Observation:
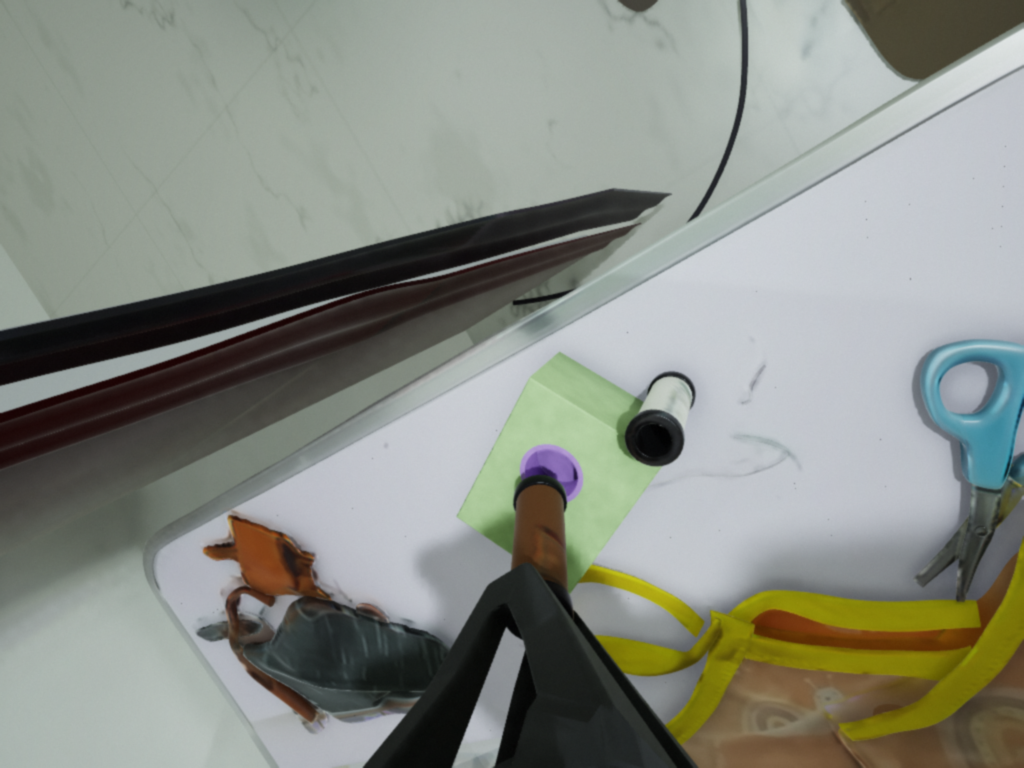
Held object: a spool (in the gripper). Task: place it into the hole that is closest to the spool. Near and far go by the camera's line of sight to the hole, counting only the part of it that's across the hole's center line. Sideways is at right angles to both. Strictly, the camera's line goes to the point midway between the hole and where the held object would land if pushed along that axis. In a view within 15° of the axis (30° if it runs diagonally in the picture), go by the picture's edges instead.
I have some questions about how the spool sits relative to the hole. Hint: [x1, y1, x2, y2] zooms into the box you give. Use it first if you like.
[440, 430, 620, 610]
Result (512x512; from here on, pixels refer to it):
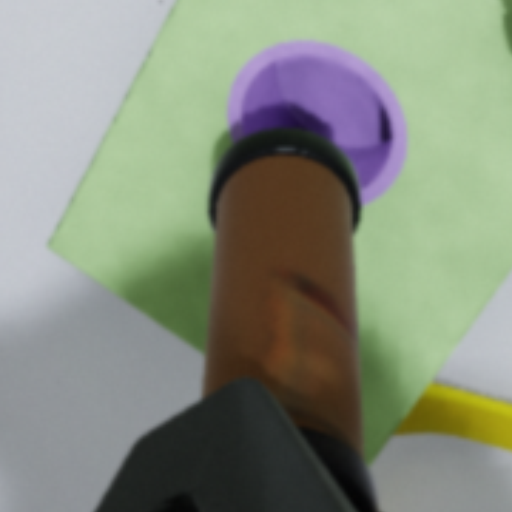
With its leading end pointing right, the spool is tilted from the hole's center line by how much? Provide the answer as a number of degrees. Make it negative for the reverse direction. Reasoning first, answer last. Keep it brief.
Leading end at [284, 189]
30 mm back along its center line: [286, 350]
If it were straight, that would be at [195, 324]
The difference has a component of 90.4 px right
At about 9.56 px/mm, that's 90.4 / 9.56 = 9.5 mm
Its rear end leans asin(9.5 / 30) = 18° that way, so its leading end points left
Answer: -18
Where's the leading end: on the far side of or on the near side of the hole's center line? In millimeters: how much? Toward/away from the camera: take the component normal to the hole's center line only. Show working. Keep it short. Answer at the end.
Leading end at [284, 189], hole at [315, 127]
Gap along the axis ≈ 19.0 mm
Pushed straight in, it lands at [328, 121]
Its miss has a component of 12.2 px to the near side
Scale that way ≈ 6.31 px/mm
Offset = 12.2 / 6.31 = 1.9 mm
Answer: 1.9 mm to the near side
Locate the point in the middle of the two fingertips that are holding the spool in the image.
[262, 481]
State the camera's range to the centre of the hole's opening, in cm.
21.4 cm
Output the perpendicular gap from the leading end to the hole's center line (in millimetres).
2.2
